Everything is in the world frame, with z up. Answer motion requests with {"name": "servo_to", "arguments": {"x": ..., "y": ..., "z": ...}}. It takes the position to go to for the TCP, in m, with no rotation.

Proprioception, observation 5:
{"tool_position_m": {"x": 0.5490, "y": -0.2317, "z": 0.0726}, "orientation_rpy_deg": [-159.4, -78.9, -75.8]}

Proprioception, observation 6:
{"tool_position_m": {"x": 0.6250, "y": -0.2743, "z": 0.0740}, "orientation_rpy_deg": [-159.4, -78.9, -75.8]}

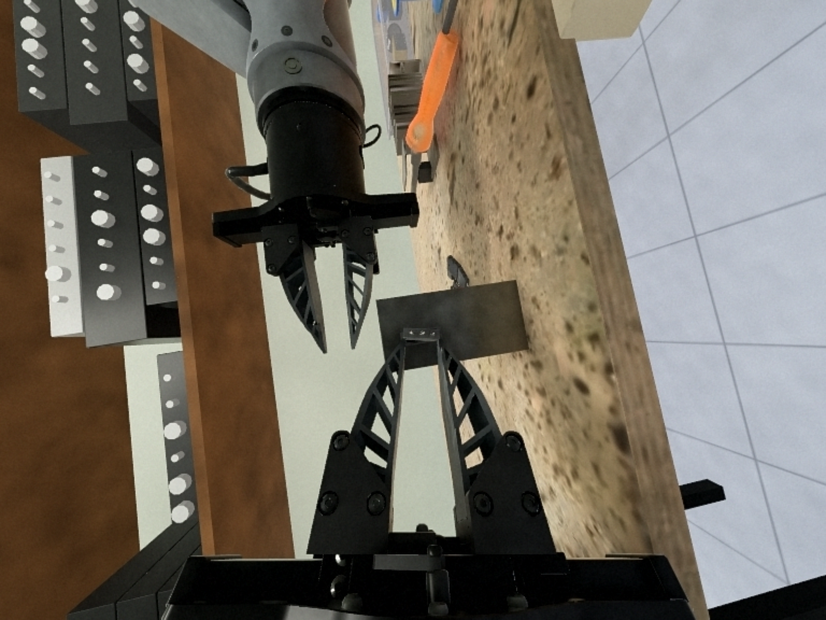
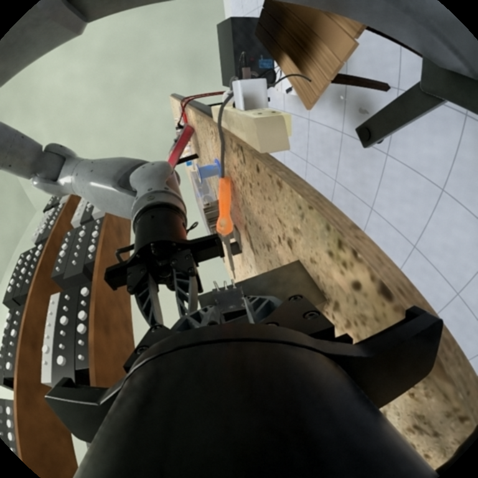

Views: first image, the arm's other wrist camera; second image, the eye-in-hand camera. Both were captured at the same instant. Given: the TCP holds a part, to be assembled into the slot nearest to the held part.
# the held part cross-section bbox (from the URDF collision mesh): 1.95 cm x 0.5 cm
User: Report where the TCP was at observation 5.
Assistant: {"x": 0.5490, "y": -0.2317, "z": 0.0726}
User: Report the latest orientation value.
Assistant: [-159.4, -78.9, -75.8]
